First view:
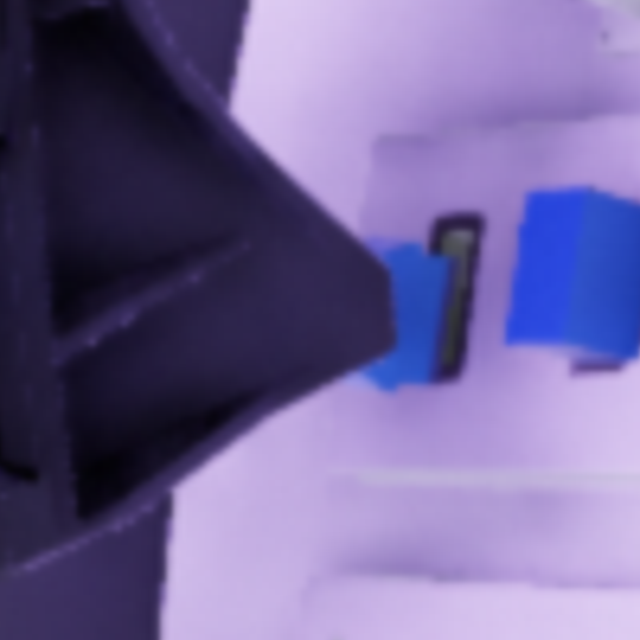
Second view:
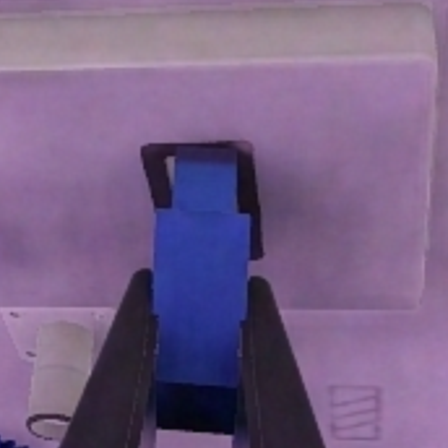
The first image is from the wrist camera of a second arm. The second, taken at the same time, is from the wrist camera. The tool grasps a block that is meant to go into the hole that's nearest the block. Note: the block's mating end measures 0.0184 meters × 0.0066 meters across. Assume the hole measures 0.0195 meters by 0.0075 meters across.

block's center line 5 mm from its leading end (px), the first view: (411, 317)
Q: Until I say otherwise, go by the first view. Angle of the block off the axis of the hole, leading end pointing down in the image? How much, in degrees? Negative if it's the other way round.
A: -4
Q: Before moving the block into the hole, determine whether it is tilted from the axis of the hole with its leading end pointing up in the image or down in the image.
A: up
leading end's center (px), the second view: (204, 199)
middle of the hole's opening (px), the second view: (205, 205)
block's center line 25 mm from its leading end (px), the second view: (194, 399)
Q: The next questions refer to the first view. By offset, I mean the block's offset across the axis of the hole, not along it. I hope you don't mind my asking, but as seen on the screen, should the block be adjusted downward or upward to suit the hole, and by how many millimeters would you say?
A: Upward, 3.5 mm
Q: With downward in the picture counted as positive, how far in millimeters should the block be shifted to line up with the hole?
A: -3.5 mm
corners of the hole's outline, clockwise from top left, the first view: (440, 231), (473, 229), (453, 364), (421, 365)
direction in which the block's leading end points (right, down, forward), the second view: [0.12, -0.72, 0.68]
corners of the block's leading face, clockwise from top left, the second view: (175, 145), (237, 149), (230, 249), (174, 245)
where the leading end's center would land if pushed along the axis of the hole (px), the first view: (442, 322)
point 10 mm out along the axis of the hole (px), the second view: (202, 280)
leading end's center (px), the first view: (435, 320)
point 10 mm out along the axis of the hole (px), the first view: (400, 286)
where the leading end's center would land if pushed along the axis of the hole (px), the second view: (204, 187)
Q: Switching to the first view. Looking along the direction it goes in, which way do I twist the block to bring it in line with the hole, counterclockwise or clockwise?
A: Twist it 7° counterclockwise.
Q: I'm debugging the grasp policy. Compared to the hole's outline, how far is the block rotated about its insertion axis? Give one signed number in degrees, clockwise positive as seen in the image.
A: 7°
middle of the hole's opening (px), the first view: (446, 297)
